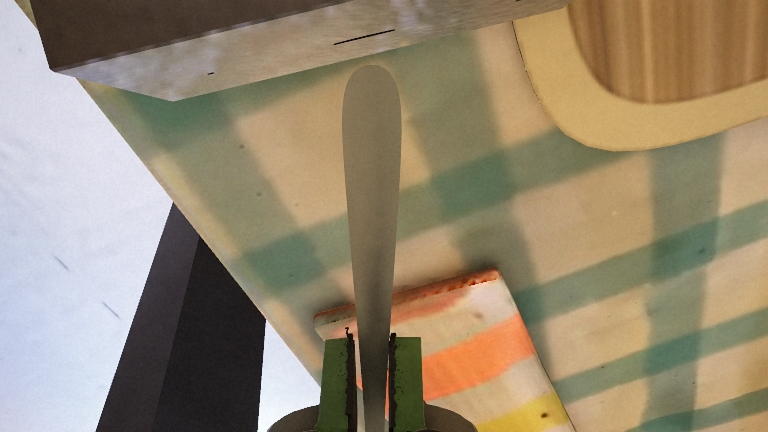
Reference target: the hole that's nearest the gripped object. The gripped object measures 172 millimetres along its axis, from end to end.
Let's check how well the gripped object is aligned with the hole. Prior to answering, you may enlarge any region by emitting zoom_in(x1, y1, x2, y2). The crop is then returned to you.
zoom_in(290, 0, 600, 310)
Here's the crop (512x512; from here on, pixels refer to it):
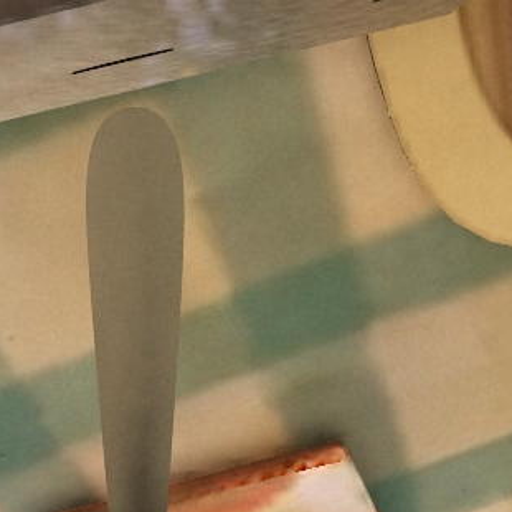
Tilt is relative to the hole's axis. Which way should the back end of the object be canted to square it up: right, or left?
It should be canted right.
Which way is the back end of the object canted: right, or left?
It's canted left.
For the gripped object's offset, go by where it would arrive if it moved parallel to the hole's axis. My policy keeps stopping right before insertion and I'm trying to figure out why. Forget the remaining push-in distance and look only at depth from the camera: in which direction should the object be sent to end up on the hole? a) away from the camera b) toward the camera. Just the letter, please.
a
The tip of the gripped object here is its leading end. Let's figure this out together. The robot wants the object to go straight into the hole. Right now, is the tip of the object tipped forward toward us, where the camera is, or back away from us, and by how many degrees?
Forward toward us, 6 degrees.
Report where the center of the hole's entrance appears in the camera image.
(122, 61)
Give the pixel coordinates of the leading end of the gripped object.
(134, 107)
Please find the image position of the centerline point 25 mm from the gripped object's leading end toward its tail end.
(135, 269)
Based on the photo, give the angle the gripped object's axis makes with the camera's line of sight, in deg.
87
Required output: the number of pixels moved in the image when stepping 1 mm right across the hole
6.4
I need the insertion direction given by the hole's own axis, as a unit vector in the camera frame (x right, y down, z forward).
[-0.23, -0.97, -0.11]
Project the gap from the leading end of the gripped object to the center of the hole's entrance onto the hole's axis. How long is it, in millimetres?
8 mm
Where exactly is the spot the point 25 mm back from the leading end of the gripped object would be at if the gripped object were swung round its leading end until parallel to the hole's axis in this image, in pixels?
(170, 266)
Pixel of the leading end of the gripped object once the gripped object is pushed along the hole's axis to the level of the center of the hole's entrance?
(122, 57)
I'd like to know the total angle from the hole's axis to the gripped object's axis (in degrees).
14
